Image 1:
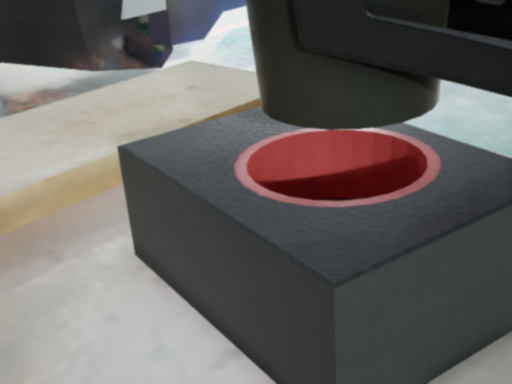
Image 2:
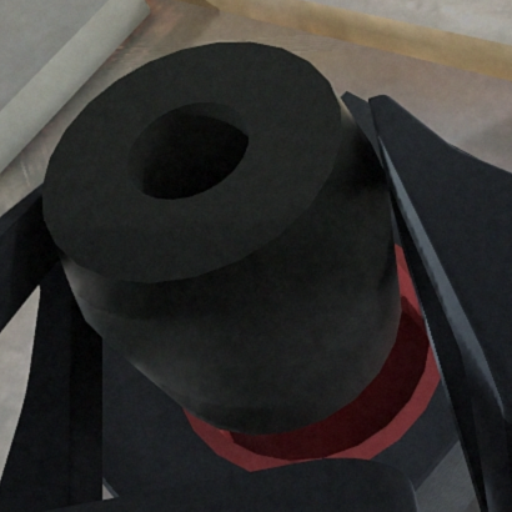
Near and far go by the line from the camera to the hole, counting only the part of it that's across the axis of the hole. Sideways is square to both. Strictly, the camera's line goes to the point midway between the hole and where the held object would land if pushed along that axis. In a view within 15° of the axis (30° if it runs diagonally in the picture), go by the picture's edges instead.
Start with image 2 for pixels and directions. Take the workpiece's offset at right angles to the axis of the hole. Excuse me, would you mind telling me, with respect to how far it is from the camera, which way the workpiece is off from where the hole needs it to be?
Too near the camera
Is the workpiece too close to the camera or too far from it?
Too close
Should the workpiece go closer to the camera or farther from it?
Farther
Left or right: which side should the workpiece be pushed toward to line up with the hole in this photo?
right
